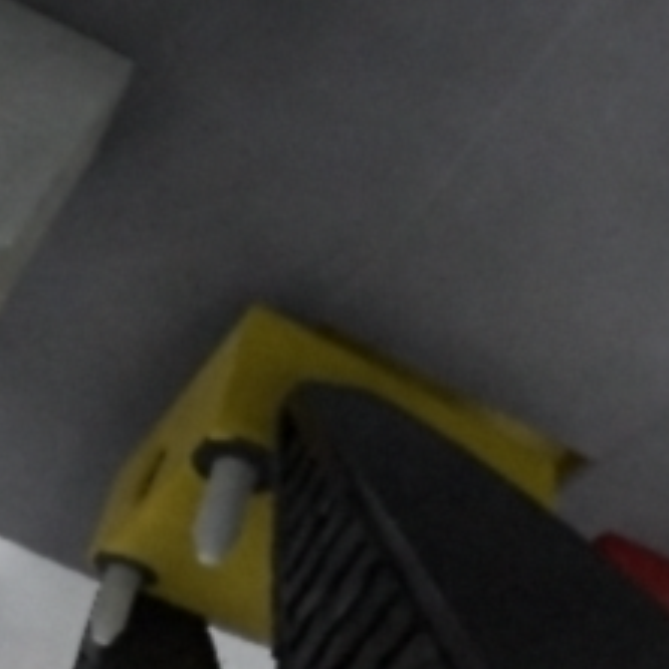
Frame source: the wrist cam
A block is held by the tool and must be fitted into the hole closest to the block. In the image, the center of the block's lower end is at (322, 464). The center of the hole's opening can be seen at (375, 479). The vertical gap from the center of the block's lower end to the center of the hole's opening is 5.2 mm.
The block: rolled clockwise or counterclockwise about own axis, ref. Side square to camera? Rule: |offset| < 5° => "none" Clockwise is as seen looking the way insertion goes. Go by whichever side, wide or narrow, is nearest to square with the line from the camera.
Clockwise

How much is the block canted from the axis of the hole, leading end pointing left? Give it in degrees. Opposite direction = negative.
-1.5

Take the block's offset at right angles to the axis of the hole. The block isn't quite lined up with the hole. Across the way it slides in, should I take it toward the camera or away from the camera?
away

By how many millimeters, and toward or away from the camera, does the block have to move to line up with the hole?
9.6 mm away from the camera.

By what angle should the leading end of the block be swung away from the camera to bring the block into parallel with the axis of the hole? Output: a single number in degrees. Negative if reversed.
1.3

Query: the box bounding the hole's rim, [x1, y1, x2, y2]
[177, 322, 596, 583]

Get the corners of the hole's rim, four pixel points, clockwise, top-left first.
(320, 322), (596, 463), (410, 583), (177, 485)

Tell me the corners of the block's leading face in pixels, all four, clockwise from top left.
(255, 297), (553, 456), (366, 572), (124, 462)

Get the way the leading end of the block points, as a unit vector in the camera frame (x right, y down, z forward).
[0.21, -0.67, 0.71]

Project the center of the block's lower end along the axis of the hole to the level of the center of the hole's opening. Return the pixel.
(327, 435)

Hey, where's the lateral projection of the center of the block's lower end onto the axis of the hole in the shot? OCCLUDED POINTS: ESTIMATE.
(372, 507)
